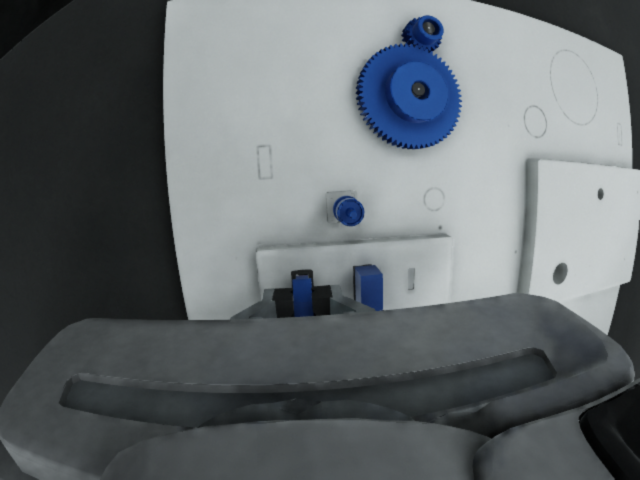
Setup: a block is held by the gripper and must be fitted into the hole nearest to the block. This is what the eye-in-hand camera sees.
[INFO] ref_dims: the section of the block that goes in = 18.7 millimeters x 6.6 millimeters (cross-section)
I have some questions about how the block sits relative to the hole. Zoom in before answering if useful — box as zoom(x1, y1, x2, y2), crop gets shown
zoom(250, 240, 350, 340)
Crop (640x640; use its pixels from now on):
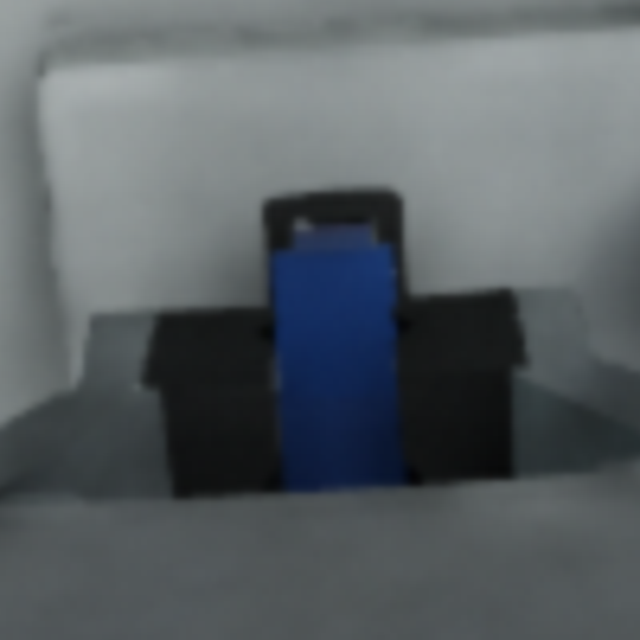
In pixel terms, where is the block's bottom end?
(339, 326)
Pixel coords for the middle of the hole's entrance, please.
(340, 321)
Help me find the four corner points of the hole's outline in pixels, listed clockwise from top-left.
(290, 221), (375, 215), (388, 417), (306, 423)
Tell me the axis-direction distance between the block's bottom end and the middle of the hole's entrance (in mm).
5.5 mm
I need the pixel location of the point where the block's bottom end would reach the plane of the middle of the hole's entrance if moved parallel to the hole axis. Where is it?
(338, 304)
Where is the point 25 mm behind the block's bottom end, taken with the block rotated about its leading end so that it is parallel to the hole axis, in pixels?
(348, 447)
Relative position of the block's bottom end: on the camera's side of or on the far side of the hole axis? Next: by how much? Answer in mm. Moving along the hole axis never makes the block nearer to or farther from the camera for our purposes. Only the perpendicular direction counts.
Camera's side, 1.6 mm
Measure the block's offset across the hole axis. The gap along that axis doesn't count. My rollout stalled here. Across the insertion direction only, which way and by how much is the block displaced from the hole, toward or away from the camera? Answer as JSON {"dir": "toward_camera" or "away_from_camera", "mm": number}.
{"dir": "toward_camera", "mm": 1.6}
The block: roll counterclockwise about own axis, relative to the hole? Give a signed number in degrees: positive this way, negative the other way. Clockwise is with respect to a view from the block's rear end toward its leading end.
0
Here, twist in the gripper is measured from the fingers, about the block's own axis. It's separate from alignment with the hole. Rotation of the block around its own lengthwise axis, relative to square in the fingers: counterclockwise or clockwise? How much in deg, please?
0 degrees
